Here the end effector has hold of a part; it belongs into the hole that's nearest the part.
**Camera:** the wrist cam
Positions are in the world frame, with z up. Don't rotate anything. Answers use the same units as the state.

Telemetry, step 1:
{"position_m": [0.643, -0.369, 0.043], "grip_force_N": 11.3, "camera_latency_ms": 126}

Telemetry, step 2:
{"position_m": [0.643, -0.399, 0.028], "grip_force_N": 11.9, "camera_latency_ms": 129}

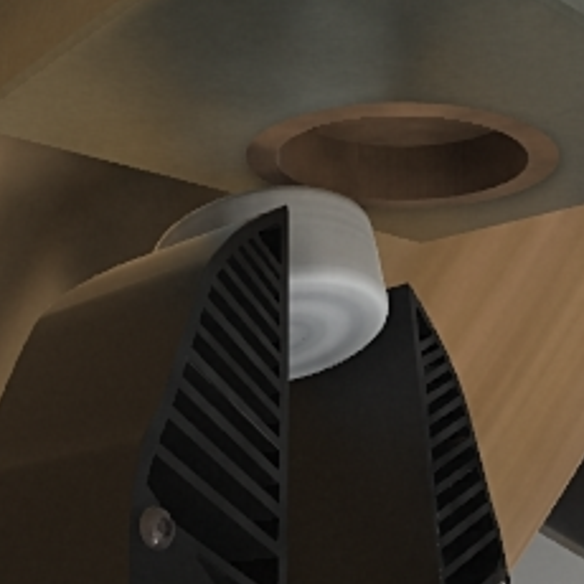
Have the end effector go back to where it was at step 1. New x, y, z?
[0.643, -0.369, 0.043]
